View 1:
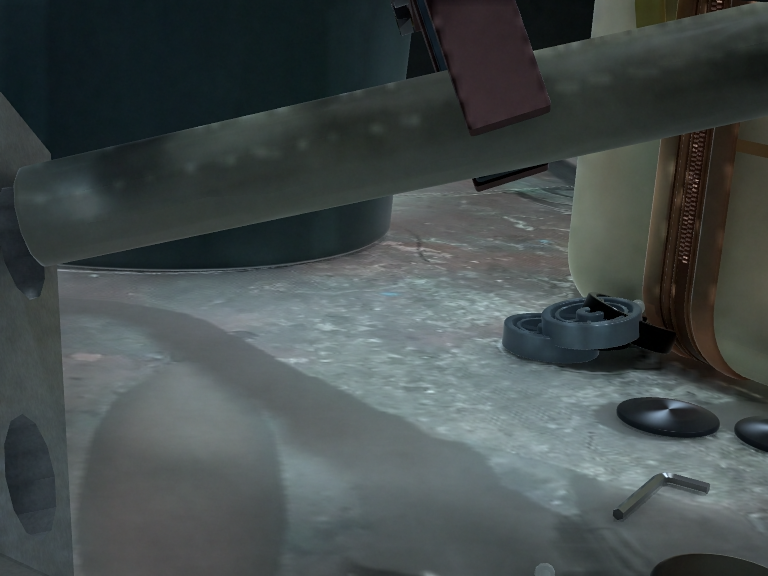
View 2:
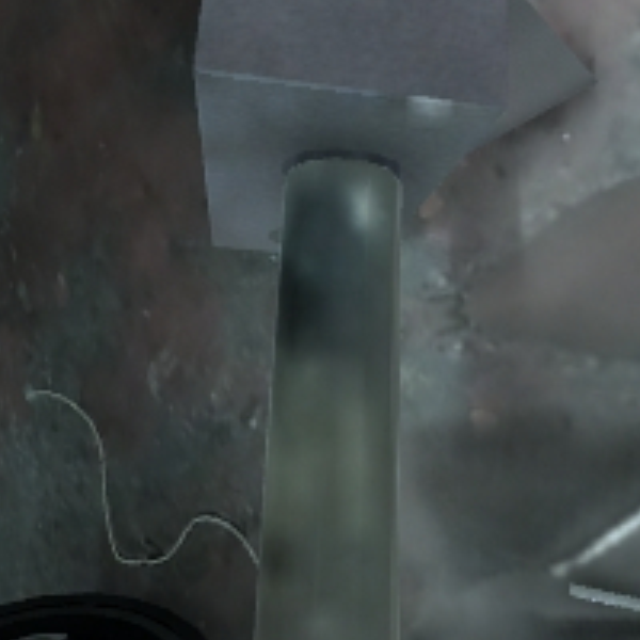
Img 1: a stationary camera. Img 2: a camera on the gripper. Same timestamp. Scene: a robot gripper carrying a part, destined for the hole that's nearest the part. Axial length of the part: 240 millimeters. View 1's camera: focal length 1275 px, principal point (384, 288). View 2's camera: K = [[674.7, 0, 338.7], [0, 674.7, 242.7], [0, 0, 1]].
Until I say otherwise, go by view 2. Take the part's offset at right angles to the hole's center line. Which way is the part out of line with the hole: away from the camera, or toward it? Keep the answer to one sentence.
It is out of line toward the camera.

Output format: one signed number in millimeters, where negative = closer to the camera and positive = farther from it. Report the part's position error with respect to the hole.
-6.5

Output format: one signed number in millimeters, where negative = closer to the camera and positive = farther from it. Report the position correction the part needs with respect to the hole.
6.5
